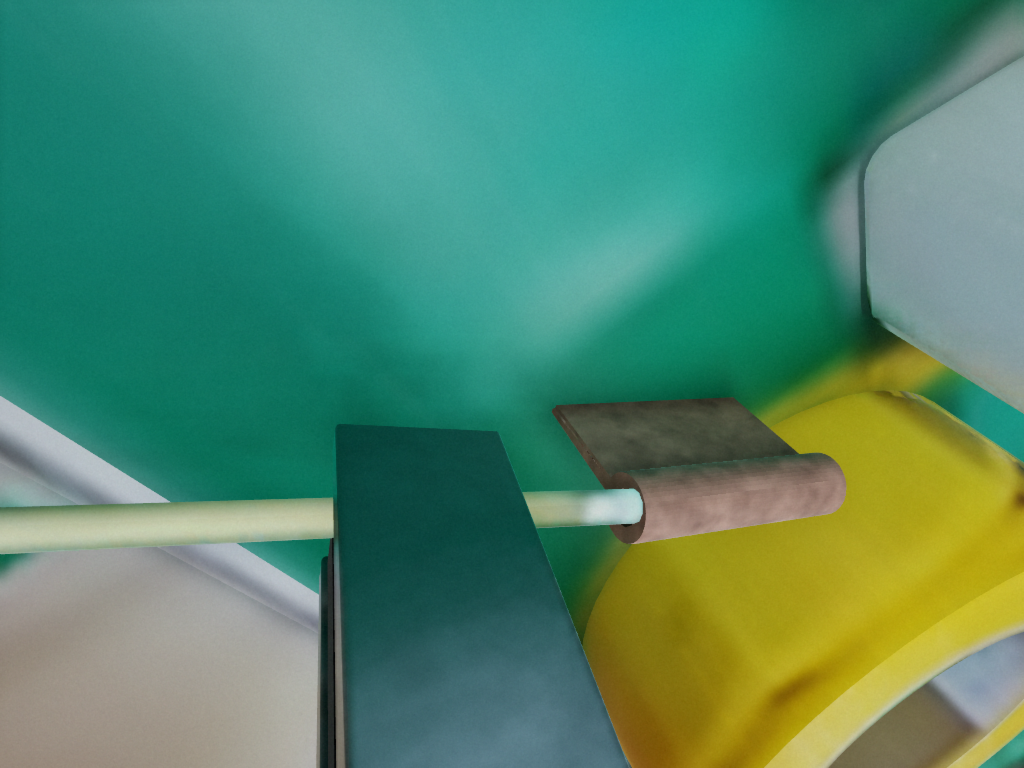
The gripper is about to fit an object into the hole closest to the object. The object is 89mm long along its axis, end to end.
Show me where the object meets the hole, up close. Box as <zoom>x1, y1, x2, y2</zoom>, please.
<zoom>490, 430, 710, 650</zoom>
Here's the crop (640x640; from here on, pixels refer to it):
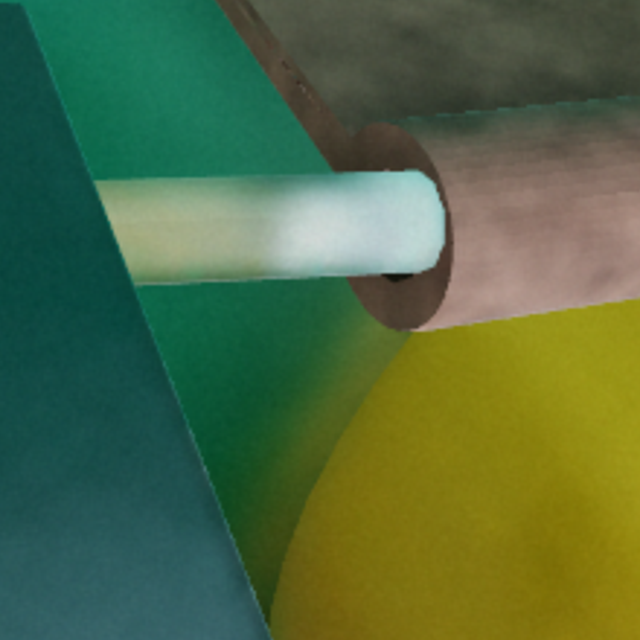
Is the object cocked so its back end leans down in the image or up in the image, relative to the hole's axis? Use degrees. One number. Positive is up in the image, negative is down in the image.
4
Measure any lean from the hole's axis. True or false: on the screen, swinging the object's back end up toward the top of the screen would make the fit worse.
True
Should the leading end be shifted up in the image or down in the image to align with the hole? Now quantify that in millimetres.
0.1 mm down
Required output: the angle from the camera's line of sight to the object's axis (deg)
60
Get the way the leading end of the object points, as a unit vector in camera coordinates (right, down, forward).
[0.94, 0.03, 0.34]
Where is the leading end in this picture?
(419, 221)
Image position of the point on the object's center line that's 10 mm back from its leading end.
(250, 227)
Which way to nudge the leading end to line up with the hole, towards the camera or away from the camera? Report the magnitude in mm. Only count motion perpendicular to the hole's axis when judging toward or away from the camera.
5.1 mm away
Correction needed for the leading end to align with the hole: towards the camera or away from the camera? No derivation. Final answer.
Away
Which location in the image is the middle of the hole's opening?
(390, 226)
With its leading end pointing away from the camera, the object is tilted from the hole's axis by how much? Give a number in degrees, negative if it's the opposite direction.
-5
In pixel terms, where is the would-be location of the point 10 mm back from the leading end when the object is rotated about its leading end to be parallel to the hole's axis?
(260, 241)
